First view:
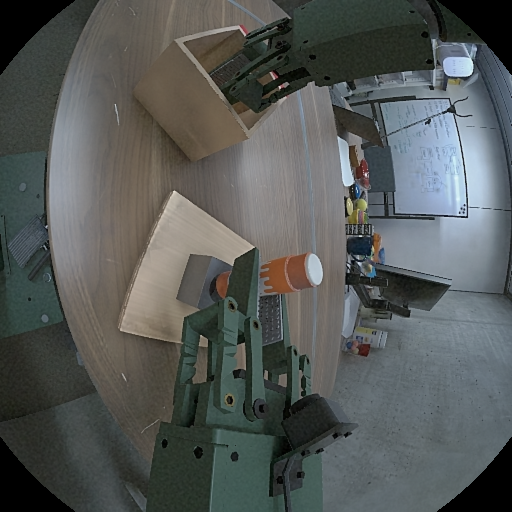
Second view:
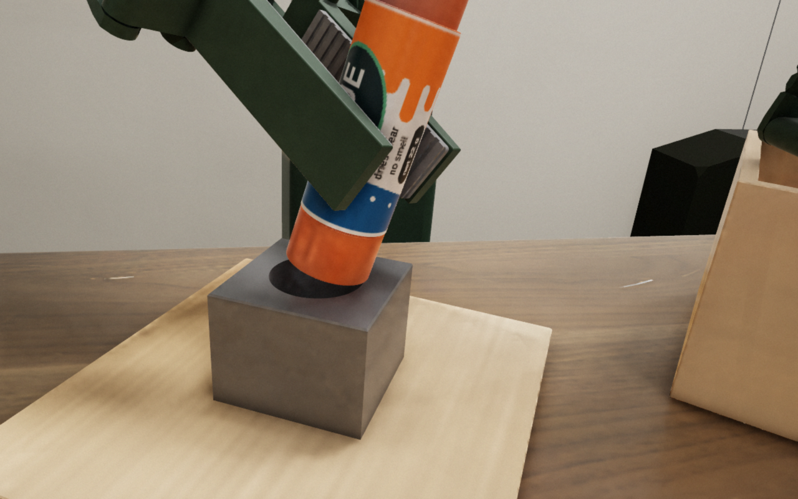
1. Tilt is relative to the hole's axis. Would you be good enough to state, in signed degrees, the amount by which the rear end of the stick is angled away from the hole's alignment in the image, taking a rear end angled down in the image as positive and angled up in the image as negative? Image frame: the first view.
-15°
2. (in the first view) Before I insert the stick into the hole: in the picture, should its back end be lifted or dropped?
Dropped
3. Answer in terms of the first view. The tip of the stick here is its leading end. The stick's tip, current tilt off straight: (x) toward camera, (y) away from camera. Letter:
y
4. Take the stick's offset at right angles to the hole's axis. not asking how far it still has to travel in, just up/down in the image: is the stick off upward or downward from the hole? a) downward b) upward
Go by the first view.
b
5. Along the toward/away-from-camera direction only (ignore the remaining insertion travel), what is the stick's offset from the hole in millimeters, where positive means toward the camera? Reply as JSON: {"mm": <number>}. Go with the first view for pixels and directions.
{"mm": -1.2}
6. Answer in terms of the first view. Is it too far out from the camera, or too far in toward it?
Too far out from the camera, 1.2 mm.
